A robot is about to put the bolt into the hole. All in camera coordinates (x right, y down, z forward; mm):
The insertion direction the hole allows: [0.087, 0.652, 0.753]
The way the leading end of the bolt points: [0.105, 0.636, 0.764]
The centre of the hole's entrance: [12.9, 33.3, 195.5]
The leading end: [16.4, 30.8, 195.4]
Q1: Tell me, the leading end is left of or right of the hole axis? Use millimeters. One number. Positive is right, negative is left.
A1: 3.6

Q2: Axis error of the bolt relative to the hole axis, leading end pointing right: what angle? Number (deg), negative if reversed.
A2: 1

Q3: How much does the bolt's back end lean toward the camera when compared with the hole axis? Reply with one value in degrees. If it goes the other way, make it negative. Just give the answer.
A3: 1

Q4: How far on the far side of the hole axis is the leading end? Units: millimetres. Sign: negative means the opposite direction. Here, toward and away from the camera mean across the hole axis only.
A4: 1.8
